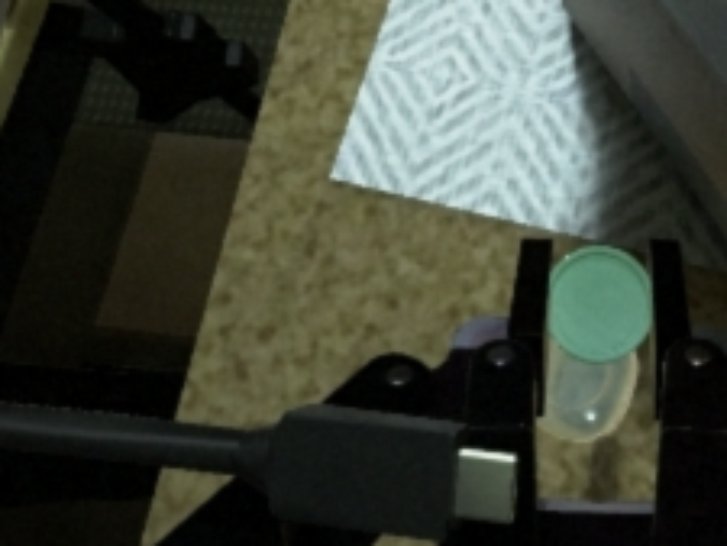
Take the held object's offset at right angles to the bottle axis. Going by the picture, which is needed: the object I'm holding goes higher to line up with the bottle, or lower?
lower
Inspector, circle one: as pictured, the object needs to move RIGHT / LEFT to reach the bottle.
Left
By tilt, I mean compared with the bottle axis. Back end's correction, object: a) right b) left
b
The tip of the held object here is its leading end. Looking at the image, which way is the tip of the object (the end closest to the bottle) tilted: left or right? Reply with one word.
left
